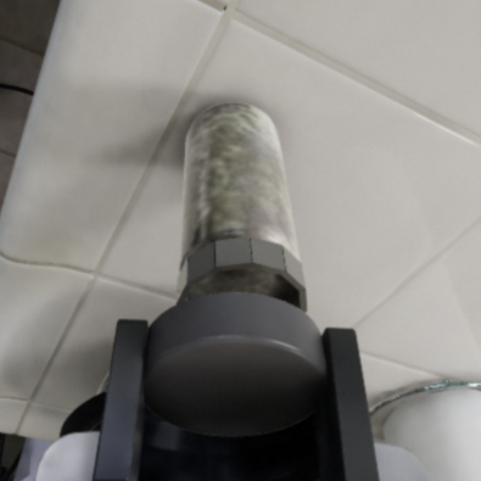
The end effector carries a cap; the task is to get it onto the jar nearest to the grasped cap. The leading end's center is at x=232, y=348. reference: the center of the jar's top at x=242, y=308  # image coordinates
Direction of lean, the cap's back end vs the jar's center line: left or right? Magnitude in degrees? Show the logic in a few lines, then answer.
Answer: Leading end at x=232, y=348
10 mm back along its center line: x=233, y=383
If it were straight, that would be at x=234, y=384
The difference has a component of 0.6 px left
At about 4.14 px/mm, that's 0.6 / 4.14 = 0.1 mm
Its back end leans asin(0.1 / 10) = 1° that way, so its leading end points right
So: left, 1 degree
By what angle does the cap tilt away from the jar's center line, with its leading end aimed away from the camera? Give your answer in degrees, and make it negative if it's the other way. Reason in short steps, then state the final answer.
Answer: If it were straight, the cap would be seen about 57° from end-on
It's seen about 56° from end-on
Its back end leans 57 - 56 = 1° towards the camera, so its leading end points away from the camera
So: 1
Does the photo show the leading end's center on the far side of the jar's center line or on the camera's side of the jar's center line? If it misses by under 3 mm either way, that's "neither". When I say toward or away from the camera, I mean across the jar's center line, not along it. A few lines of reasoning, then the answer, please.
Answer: Leading end at x=232, y=348, jar at x=242, y=308
Gap along the axis ≈ 22.2 mm
Pushed straight on, it lands at x=230, y=282
Its miss has a component of 26.4 px towards the camera
Scale that way ≈ 2.15 px/mm
Offset = 26.4 / 2.15 = 12.3 mm
So: camera's side
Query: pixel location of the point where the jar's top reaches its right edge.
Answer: x=308, y=304
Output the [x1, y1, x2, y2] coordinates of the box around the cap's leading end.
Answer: [143, 291, 321, 394]
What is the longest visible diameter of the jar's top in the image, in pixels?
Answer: 130 px
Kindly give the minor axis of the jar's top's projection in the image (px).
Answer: 80 px
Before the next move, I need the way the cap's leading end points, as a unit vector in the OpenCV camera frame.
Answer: [0.00, -0.71, 0.71]
